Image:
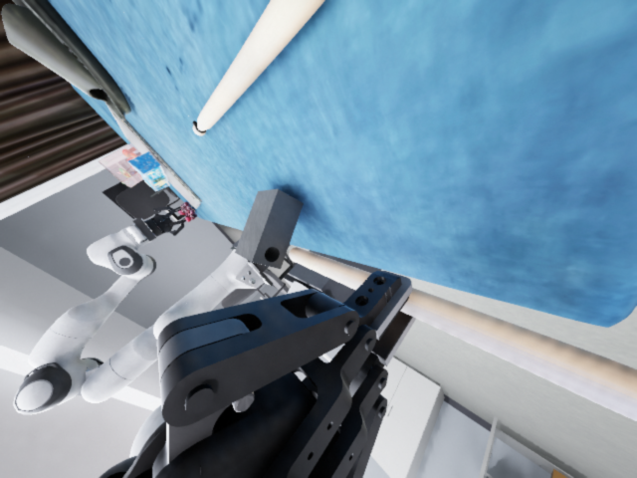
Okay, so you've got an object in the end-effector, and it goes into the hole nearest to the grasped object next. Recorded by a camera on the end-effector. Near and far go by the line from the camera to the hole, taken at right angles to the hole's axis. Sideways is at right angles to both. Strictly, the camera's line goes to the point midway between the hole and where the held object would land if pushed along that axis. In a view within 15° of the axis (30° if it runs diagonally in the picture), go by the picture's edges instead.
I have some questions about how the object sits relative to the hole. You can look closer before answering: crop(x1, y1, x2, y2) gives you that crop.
crop(220, 190, 320, 290)
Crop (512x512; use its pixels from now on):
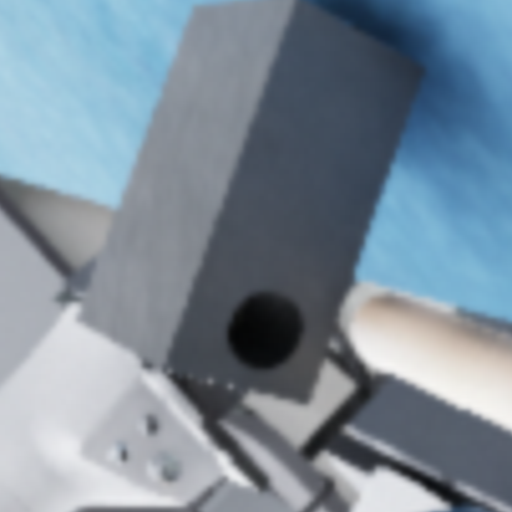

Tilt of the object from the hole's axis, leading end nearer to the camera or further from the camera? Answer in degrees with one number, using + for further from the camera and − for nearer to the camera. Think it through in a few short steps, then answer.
If it were straight, the object would be seen about 35° from end-on
It's seen about 35° from end-on
Its tail end leans 35 - 35 = 0°
Final answer: 0

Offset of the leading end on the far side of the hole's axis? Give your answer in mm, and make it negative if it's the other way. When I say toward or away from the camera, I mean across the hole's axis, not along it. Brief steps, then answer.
Leading end at (373, 324), hole at (266, 330)
Gap along the axis ≈ 5.2 mm
Pushed straight in, it lands at (360, 319)
Its miss has a component of 83.1 px further from the camera
Scale that way ≈ 4.24 px/mm
Offset = 83.1 / 4.24 = 19.6 mm
Final answer: +19.6

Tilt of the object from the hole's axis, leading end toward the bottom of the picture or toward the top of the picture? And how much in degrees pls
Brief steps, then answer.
Leading end at (373, 324)
30 mm back along its center line: (460, 360)
If it were straight, that would be at (462, 355)
The difference has a component of 5.4 px toward the bottom of the picture
At about 5.54 px/mm, that's 5.4 / 5.54 = 1.0 mm
Its tail end leans asin(1.0 / 30) = 2° that way, so its leading end points toward the top of the picture
Final answer: up, 2°
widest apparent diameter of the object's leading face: 61 px
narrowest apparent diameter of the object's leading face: 49 px
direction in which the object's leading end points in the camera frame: [-0.63, -0.16, 0.76]
